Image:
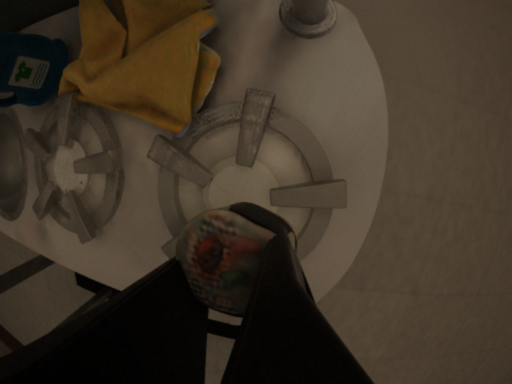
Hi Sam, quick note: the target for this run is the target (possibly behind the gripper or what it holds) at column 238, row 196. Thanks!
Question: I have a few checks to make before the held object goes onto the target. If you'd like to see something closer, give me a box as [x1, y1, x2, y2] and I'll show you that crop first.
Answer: [150, 120, 410, 380]
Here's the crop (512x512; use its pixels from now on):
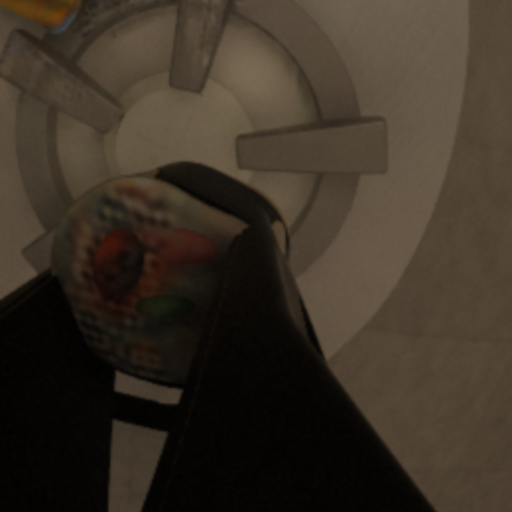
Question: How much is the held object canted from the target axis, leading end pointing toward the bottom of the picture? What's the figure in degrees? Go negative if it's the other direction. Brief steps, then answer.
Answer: Leading end at [201, 249]
20 mm back along its center line: [177, 303]
If it were straight, that would be at [179, 303]
The difference has a component of 0.5 px toward the bottom of the picture
At about 5.99 px/mm, that's 0.5 / 5.99 = 0.1 mm
Its tail end leans asin(0.1 / 20) = 0° that way
Final answer: 0
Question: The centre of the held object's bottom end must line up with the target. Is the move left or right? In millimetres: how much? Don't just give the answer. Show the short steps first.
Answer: Leading end at [201, 249], target at [174, 151]
Gap along the axis ≈ 84.1 mm
Pushed straight on, it lands at [242, 151]
Its miss has a component of 68.0 px right
Scale that way ≈ 2.91 px/mm
Offset = 68.0 / 2.91 = 23.4 mm
Final answer: Left, 23.4 mm
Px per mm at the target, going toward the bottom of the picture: 2.8
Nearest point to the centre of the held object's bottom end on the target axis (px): [80, 244]
